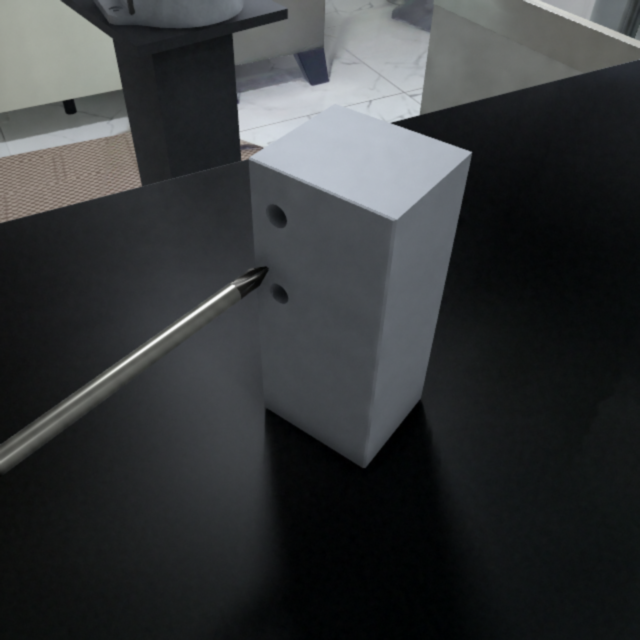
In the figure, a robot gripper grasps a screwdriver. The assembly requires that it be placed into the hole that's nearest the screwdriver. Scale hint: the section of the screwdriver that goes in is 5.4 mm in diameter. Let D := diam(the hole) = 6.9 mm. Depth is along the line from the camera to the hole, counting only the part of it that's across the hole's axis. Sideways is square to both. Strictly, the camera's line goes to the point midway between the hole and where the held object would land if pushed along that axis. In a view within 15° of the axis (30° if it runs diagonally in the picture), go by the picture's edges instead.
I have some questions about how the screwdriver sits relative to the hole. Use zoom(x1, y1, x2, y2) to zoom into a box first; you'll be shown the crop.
zoom(180, 200, 310, 330)
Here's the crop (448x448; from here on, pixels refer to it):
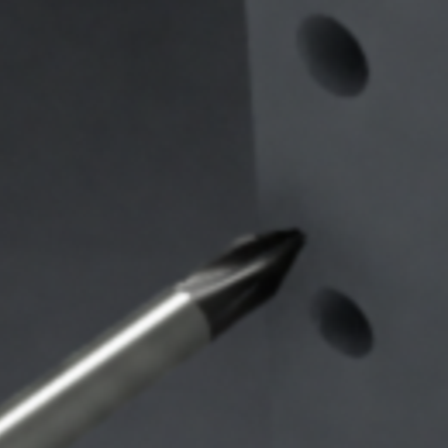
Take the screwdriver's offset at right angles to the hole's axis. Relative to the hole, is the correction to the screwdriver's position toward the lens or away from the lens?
Away from the lens
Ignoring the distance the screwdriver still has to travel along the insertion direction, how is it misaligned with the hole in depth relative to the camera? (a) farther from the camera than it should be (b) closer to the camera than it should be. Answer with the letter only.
b
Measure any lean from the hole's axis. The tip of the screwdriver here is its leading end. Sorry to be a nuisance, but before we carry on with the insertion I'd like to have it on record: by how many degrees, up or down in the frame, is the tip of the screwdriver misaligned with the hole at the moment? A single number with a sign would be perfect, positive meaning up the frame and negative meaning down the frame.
-3°
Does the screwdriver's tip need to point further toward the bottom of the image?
No
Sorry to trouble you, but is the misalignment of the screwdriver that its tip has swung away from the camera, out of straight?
No
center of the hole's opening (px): [340, 322]
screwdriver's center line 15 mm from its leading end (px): [166, 331]
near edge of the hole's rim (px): [359, 307]
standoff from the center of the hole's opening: 1.0 mm
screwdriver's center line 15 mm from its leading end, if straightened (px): [175, 336]
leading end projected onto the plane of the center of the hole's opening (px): [309, 229]
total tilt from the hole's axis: 4°
